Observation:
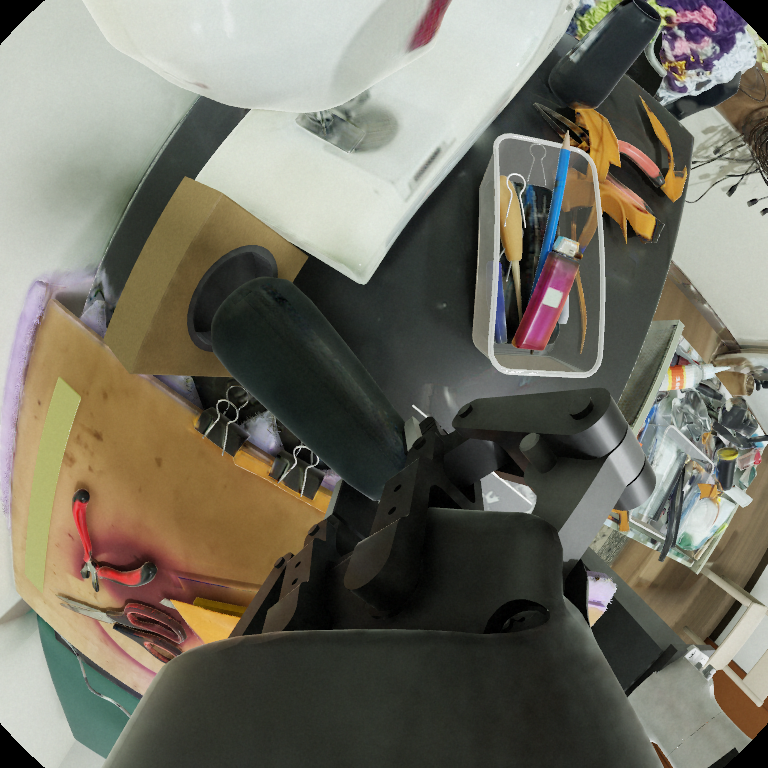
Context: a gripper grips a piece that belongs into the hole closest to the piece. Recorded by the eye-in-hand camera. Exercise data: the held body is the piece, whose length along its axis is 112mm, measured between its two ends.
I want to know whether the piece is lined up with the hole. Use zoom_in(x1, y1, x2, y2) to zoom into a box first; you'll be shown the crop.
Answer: zoom_in(60, 180, 490, 610)
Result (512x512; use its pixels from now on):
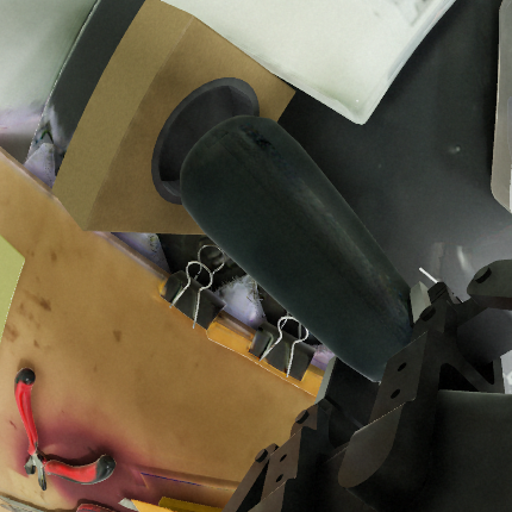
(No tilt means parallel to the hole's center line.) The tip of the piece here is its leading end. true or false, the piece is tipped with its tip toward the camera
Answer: true
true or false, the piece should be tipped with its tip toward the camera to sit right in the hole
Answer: false
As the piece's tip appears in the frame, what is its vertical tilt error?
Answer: Tip tilted up
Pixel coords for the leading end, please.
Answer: [218, 151]
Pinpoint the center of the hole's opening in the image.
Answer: [209, 143]
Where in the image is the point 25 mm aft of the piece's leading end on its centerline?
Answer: [255, 193]
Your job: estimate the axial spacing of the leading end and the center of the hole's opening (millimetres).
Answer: 6.9
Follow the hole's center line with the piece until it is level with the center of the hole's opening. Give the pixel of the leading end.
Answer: [208, 144]
